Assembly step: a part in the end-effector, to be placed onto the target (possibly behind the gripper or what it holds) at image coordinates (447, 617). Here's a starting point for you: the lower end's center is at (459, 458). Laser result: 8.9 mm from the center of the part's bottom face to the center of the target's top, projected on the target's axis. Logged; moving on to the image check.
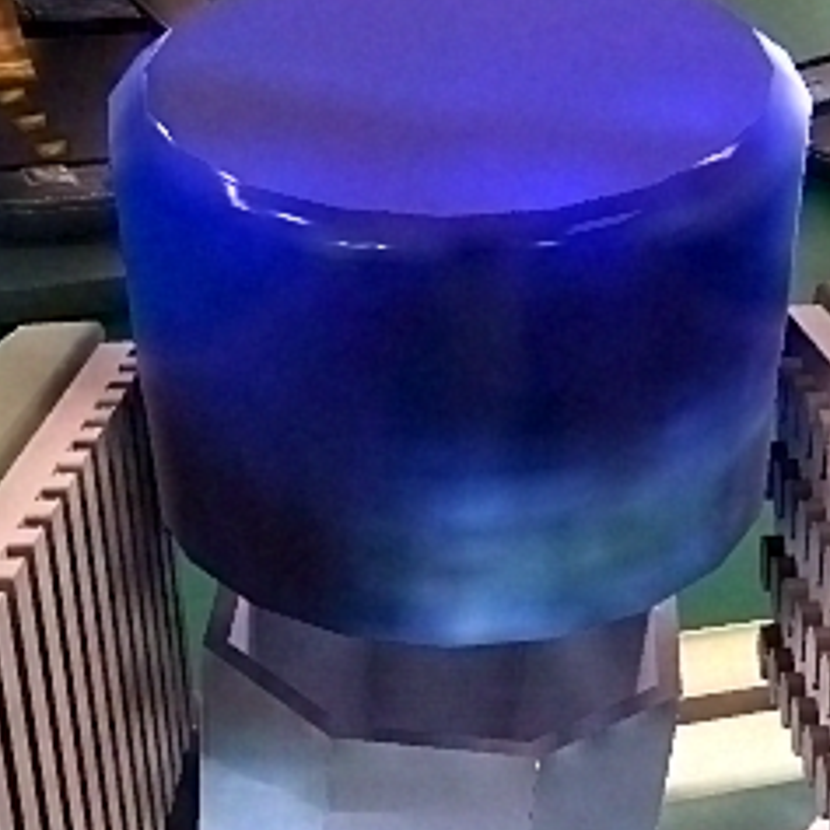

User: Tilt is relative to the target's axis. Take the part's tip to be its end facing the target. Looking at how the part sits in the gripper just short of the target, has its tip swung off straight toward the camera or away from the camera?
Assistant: Its tip has swung 6° away from the camera.
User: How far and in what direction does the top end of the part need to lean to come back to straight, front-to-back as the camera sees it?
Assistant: 6° away from the camera
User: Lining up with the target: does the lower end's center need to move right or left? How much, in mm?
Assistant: 0.3 mm right
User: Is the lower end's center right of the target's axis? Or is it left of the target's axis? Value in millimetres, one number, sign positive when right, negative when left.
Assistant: -0.3
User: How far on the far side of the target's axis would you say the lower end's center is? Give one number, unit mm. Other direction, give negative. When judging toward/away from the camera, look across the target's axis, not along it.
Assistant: 2.2
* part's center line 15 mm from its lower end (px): (457, 199)
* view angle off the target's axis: 60 deg
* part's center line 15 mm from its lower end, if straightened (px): (486, 187)
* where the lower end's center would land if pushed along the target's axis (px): (445, 597)
